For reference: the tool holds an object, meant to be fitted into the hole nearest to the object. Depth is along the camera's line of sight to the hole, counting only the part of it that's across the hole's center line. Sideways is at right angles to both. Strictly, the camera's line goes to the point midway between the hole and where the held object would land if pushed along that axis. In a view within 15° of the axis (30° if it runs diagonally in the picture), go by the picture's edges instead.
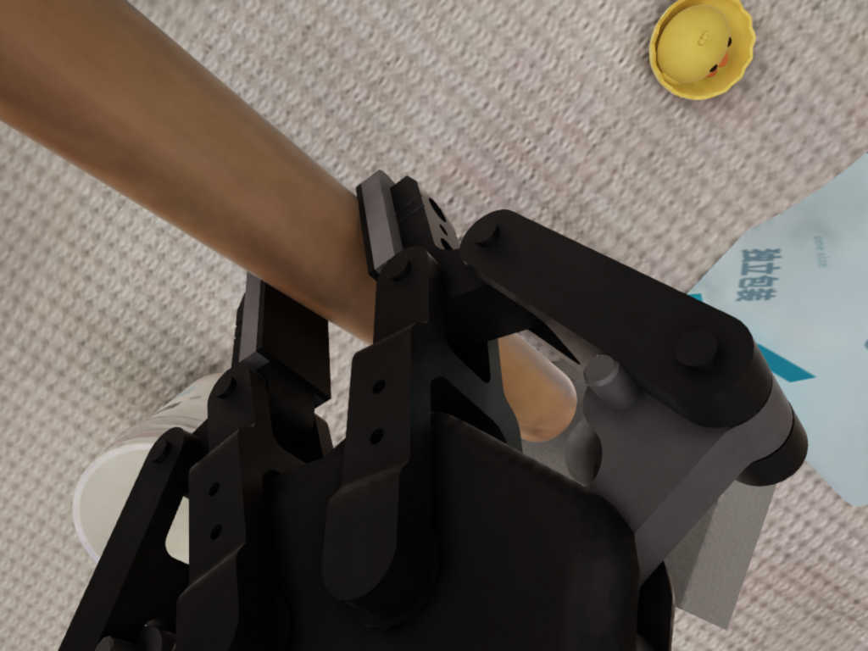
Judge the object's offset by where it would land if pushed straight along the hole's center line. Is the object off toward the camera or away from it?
away
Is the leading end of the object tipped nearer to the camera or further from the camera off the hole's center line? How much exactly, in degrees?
10 degrees further
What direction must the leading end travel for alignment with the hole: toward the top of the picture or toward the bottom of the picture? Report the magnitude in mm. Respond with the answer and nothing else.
0.8 mm down
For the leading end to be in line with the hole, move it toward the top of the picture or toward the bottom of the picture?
Down
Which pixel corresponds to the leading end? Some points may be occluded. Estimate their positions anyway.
[541, 405]
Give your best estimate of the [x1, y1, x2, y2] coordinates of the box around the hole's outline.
[564, 410, 638, 487]
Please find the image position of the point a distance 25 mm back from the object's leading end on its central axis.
[512, 383]
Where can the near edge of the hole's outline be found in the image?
[630, 469]
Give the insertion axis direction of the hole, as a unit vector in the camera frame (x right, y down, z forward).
[0.63, 0.44, 0.64]
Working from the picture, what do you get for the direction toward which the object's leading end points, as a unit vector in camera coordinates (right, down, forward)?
[0.52, 0.38, 0.76]
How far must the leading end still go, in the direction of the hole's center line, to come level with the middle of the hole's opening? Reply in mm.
30.3 mm
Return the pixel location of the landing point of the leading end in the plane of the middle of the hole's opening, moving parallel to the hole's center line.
[581, 433]
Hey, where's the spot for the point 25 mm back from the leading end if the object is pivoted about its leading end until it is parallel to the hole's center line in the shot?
[503, 378]
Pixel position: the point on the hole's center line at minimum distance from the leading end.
[560, 420]
